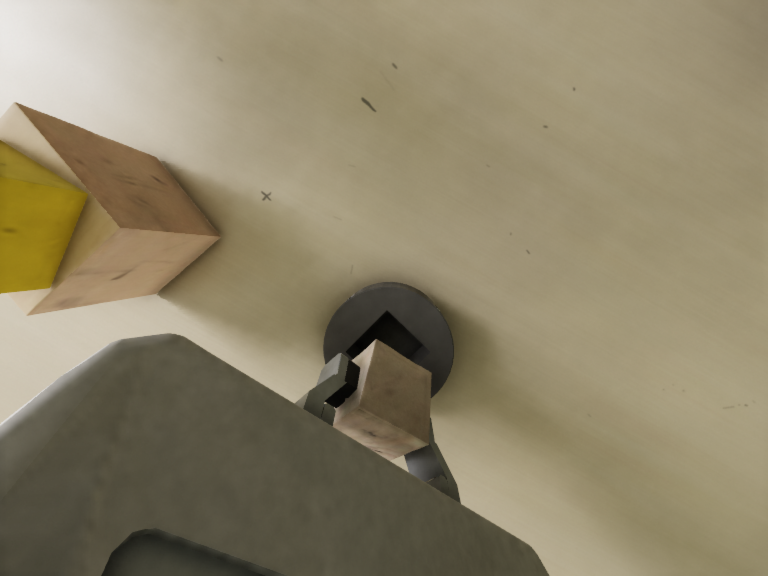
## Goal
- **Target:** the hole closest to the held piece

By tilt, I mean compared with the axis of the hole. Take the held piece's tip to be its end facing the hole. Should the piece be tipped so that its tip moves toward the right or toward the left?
Its tip should move toward the left.
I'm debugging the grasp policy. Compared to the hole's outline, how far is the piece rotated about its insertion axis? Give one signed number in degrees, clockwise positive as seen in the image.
-5°
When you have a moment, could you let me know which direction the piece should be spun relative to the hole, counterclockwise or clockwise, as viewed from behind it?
Clockwise
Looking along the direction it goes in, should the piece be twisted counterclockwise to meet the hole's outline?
No.
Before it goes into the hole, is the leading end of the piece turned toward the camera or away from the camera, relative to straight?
toward
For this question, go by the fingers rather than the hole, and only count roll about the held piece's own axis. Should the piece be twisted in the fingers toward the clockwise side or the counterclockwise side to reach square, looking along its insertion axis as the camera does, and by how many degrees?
the clockwise side, 8 degrees
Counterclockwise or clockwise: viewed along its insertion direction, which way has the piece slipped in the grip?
It has slipped counterclockwise in the grip.
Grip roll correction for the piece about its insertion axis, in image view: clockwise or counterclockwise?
clockwise
